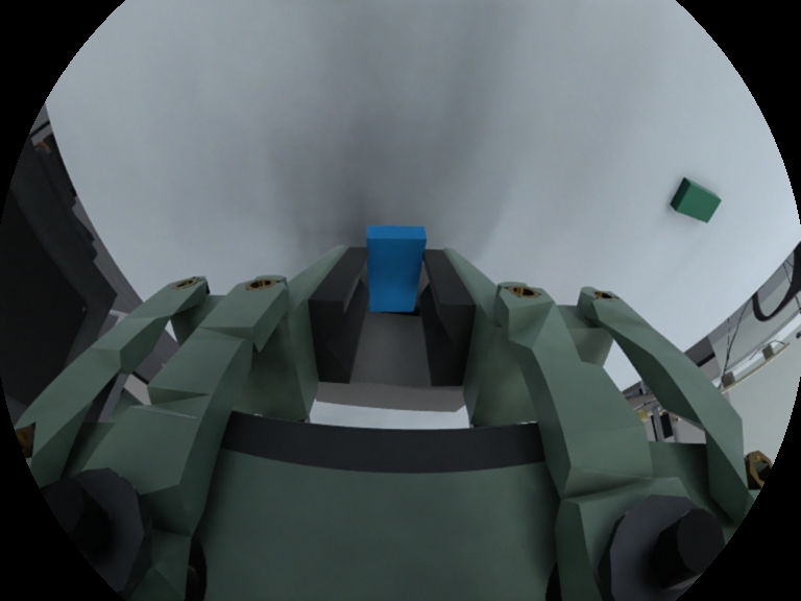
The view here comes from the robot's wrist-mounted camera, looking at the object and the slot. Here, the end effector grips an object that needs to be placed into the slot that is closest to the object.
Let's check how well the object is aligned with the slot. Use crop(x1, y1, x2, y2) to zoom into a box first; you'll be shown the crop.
crop(320, 200, 480, 360)
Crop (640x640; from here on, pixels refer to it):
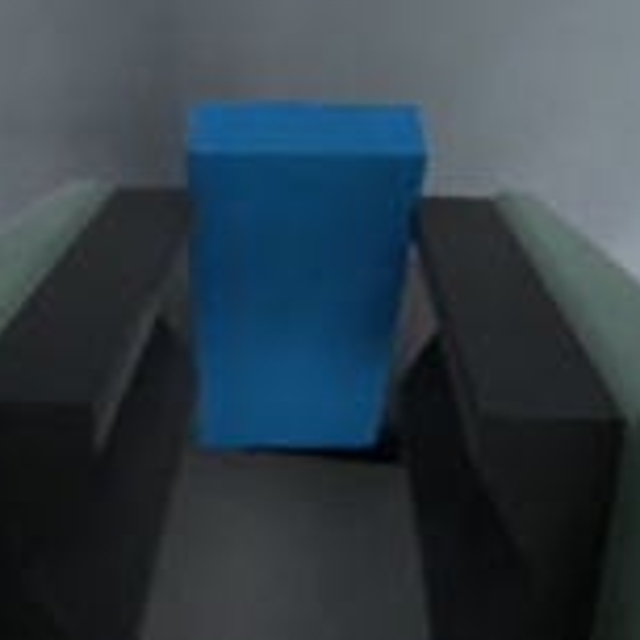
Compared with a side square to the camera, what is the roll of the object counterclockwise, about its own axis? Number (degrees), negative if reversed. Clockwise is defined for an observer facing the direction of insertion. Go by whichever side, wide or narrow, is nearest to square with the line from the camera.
5.0
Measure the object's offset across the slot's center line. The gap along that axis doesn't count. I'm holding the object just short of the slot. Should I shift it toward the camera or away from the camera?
I should shift it away from the camera.
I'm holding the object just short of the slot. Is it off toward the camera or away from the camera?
It's off toward the camera.
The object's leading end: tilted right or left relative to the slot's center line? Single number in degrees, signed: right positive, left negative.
5.1
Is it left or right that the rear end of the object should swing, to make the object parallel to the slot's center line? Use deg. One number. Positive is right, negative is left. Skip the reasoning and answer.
5.1
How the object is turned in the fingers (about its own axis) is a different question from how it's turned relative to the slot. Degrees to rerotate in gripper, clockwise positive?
+3.8°
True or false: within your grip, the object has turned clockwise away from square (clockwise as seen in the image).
False
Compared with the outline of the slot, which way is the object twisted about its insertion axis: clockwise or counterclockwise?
It's twisted counterclockwise.
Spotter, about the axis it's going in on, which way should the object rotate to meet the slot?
Clockwise
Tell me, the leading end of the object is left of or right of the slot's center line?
left
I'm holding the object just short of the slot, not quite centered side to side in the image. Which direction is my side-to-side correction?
Rightward.
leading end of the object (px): (285, 423)
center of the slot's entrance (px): (327, 428)
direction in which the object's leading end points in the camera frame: [-0.07, 0.60, 0.80]
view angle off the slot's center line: 36.3°
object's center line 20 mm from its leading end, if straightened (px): (311, 310)
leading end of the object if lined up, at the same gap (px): (332, 411)
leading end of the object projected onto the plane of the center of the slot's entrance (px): (281, 440)
